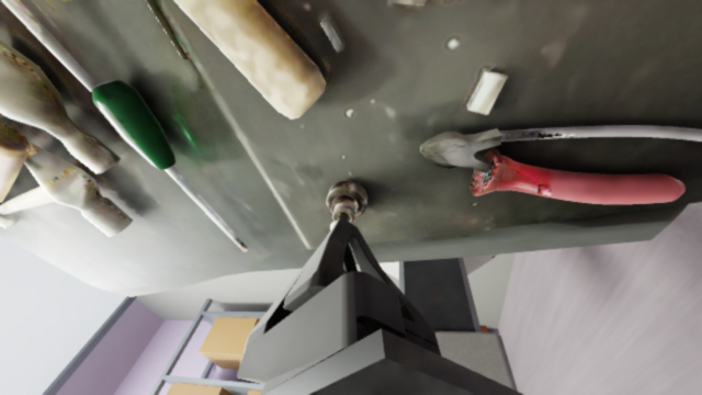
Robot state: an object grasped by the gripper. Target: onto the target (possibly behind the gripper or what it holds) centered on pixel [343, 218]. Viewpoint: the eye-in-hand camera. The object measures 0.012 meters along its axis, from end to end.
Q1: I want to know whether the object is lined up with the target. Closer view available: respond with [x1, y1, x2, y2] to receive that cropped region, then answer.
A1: [280, 160, 390, 270]
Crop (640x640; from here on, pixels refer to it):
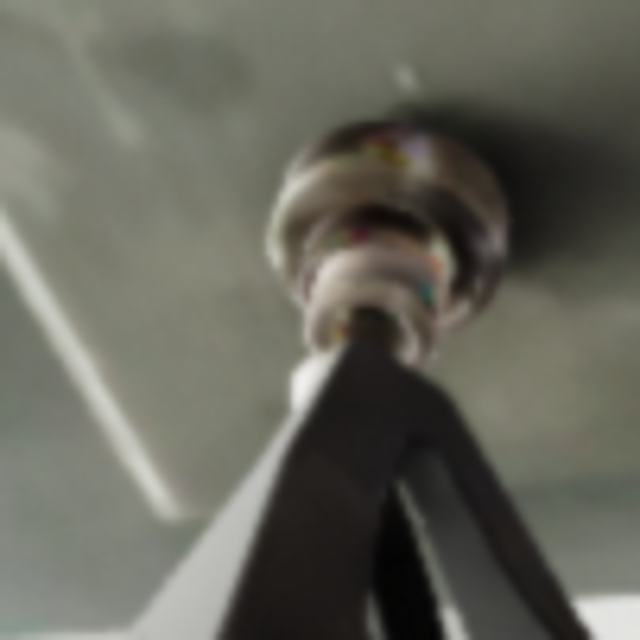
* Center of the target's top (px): (369, 341)
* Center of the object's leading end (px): (340, 377)
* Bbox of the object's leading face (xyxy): [290, 342, 389, 409]
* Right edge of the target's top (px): (435, 356)
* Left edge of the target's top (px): (303, 326)
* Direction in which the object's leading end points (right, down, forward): [-0.16, -0.67, 0.72]
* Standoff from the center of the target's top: 8 mm
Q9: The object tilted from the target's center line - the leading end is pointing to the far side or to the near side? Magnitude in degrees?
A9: Near side, 0.4°
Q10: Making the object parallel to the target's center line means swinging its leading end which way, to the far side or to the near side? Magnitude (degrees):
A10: Far side, 0.4°
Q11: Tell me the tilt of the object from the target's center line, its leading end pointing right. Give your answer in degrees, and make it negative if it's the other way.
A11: -17.1
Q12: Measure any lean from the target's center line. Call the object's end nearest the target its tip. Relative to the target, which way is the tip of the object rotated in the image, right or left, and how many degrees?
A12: Left, 17.1 degrees
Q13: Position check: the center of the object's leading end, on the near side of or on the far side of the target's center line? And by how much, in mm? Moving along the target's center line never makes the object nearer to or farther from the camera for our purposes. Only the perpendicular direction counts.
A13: Near side, 1 mm
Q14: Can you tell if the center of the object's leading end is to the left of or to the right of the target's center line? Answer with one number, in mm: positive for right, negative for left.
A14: -2
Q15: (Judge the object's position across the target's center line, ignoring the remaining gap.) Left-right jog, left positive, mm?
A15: -2 mm
